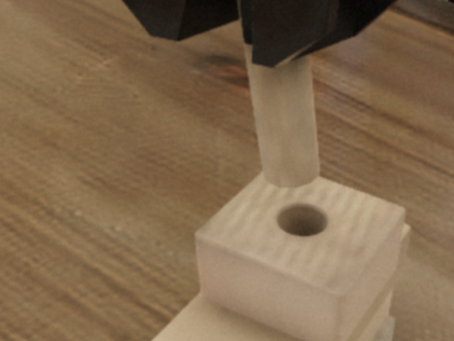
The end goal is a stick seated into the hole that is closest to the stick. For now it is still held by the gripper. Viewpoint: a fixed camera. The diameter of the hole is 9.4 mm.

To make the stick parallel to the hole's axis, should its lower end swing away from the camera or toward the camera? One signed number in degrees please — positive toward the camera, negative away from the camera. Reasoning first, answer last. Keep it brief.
If it were straight, the stick would be seen about 55° from end-on
It's seen about 58° from end-on
Its top leans 58 - 55 = 3° away from the camera, so its lower end points toward the camera
Answer: -3
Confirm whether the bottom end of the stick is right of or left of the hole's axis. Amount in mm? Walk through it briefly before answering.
Lower end at [291, 173], hole at [302, 218]
Gap along the axis ≈ 16.0 mm
Pushed straight in, it lands at [290, 247]
Its miss has a component of 11.1 px left
Scale that way ≈ 5.45 px/mm
Offset = 11.1 / 5.45 = 2.0 mm
Answer: left, 2.0 mm
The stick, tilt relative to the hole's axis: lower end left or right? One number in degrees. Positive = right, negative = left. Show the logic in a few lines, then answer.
Lower end at [291, 173]
10 mm back along its center line: [285, 117]
If it were straight, that would be at [292, 119]
The difference has a component of 7.5 px left
At about 6.58 px/mm, that's 7.5 / 6.58 = 1.1 mm
Its top leans asin(1.1 / 10) = 6° that way, so its lower end points right
Answer: 6
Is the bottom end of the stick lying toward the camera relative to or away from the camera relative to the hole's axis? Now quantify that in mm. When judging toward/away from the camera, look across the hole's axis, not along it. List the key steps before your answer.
Lower end at [291, 173], hole at [302, 218]
Gap along the axis ≈ 16.0 mm
Pushed straight in, it lands at [290, 247]
Its miss has a component of 29.4 px toward the camera
Scale that way ≈ 3.44 px/mm
Offset = 29.4 / 3.44 = 8.5 mm
Answer: toward, 8.5 mm
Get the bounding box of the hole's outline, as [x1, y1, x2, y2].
[277, 202, 328, 234]
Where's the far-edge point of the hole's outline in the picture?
[302, 202]
